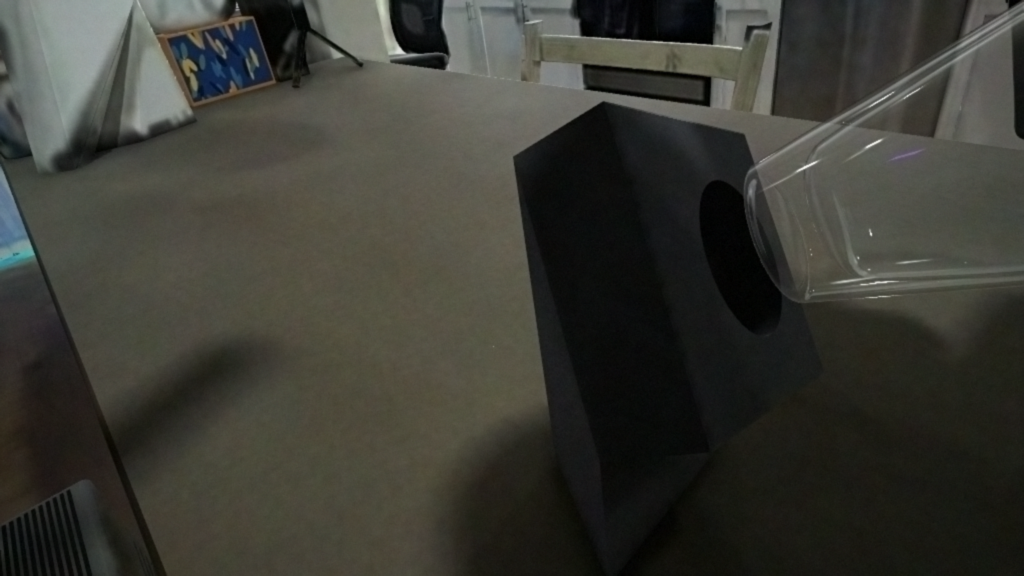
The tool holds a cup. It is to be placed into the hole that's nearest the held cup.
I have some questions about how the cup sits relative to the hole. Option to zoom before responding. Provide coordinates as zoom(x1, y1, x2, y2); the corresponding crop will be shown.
zoom(524, 70, 1024, 570)
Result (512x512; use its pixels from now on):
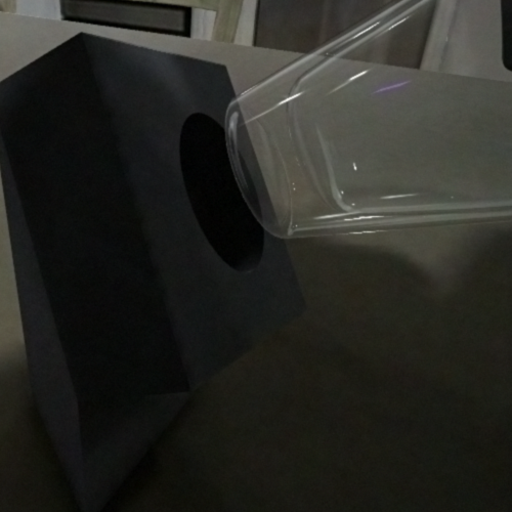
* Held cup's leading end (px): [259, 166]
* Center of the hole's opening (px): [224, 190]
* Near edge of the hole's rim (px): [190, 203]
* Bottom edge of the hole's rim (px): [253, 270]
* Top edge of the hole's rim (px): [196, 112]
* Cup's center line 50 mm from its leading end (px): [435, 110]
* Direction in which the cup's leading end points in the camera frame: [-0.68, 0.26, 0.69]
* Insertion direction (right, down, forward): [-0.68, 0.27, 0.68]
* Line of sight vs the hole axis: 68 deg
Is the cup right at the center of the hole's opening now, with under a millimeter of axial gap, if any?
No
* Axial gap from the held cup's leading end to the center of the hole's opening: 13 mm
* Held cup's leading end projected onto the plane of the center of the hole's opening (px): [222, 179]
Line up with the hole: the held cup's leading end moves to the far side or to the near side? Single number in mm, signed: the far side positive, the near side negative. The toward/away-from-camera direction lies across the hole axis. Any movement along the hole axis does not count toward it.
-1
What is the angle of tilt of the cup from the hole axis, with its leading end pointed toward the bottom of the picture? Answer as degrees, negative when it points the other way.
-1
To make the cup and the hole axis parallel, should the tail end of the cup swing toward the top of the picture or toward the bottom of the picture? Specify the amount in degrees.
Up, 1 deg
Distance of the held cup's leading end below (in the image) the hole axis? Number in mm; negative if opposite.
-4
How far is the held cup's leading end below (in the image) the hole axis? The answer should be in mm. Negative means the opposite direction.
-4
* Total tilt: 1 deg
